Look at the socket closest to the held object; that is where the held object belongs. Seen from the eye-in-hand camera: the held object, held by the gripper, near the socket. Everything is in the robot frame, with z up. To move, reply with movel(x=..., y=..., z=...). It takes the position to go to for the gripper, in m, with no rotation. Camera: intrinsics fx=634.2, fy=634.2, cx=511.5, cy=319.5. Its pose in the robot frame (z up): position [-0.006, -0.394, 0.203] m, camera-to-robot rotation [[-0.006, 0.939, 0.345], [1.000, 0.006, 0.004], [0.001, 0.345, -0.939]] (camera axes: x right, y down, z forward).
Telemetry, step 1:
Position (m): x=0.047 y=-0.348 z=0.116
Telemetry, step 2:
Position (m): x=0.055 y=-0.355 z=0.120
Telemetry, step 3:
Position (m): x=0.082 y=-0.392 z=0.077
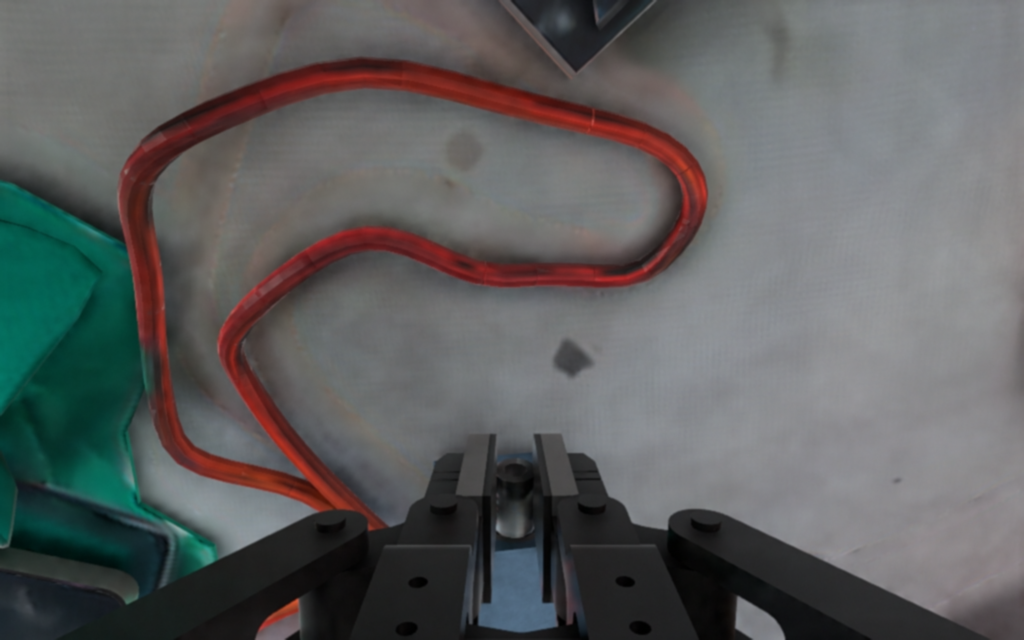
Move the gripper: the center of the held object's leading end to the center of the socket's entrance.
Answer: movel(x=0.084, y=-0.392, z=0.072)
